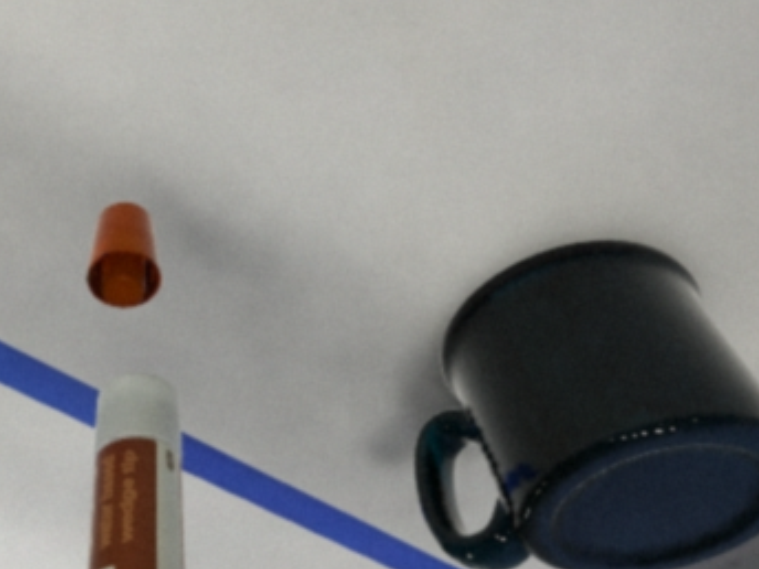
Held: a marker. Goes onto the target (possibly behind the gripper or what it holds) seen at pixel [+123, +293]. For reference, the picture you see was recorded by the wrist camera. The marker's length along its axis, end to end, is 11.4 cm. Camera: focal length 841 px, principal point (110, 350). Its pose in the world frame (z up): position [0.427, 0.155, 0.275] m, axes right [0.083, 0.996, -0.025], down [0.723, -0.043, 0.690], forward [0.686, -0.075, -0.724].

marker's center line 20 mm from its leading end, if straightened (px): (138, 476)
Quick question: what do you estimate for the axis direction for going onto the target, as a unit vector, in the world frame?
[0.00, 0.00, -1.00]
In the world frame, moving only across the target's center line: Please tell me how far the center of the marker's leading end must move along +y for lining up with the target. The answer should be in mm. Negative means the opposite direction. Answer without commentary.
-3
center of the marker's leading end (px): (138, 401)
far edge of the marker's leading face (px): (138, 428)
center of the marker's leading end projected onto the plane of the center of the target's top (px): (138, 300)
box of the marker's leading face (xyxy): [97, 372, 180, 428]
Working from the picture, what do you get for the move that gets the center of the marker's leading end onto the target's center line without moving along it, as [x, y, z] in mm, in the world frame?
[-2.4, -3.5, 0.0]
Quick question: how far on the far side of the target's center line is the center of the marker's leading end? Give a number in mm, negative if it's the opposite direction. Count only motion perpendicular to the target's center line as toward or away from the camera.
2
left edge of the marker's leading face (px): (97, 400)
